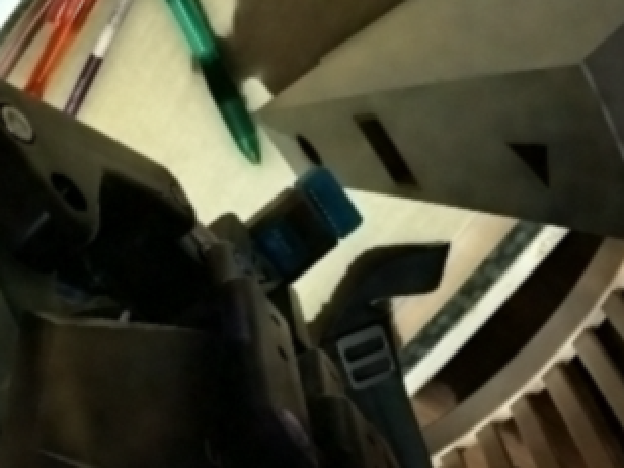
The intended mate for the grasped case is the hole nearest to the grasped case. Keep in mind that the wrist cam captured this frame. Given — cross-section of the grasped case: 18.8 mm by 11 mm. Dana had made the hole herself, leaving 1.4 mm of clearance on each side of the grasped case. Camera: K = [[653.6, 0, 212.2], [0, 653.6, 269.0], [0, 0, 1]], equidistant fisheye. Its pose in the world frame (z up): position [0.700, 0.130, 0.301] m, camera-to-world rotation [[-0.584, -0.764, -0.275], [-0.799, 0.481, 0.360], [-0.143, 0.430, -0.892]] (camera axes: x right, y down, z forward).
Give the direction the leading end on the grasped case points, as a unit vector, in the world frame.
[0.02, -0.91, -0.42]
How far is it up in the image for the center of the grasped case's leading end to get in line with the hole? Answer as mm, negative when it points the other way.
0.5
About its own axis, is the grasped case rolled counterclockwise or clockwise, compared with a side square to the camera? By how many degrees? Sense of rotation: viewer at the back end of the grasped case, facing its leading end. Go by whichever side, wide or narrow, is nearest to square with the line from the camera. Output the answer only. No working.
Clockwise, 16 deg
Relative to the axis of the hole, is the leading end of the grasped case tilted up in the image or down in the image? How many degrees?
Up, 1 deg
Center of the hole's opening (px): (387, 152)
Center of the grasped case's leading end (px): (340, 192)
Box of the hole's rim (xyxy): [356, 119, 418, 186]
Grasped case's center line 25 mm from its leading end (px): (269, 251)
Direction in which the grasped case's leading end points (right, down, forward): [0.77, -0.64, 0.04]
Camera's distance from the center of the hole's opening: 18.1 cm
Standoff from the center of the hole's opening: 17.7 mm
